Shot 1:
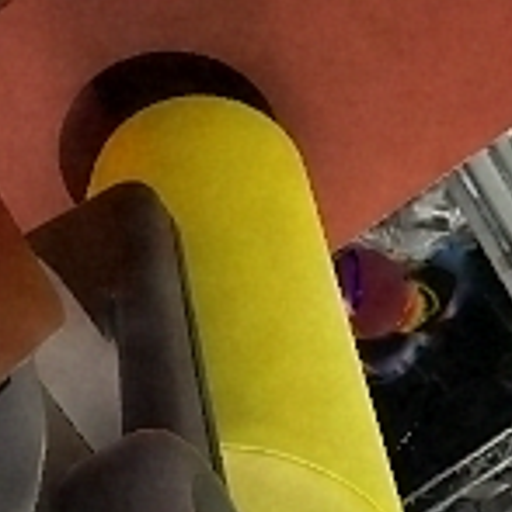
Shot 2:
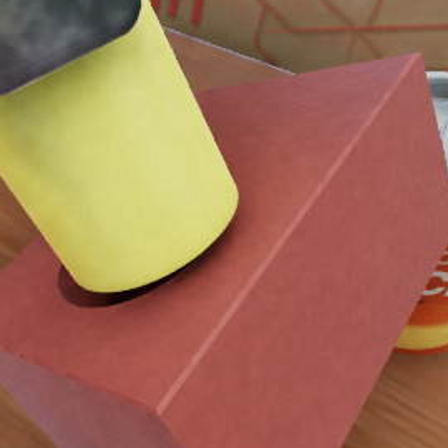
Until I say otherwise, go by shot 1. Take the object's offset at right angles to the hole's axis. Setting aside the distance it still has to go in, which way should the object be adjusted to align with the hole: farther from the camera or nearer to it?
Nearer
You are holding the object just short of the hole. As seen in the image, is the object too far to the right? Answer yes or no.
Yes
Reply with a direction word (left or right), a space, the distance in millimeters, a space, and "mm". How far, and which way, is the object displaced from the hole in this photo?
right 4.1 mm
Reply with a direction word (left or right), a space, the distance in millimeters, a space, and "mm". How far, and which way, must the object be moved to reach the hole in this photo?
left 4.1 mm
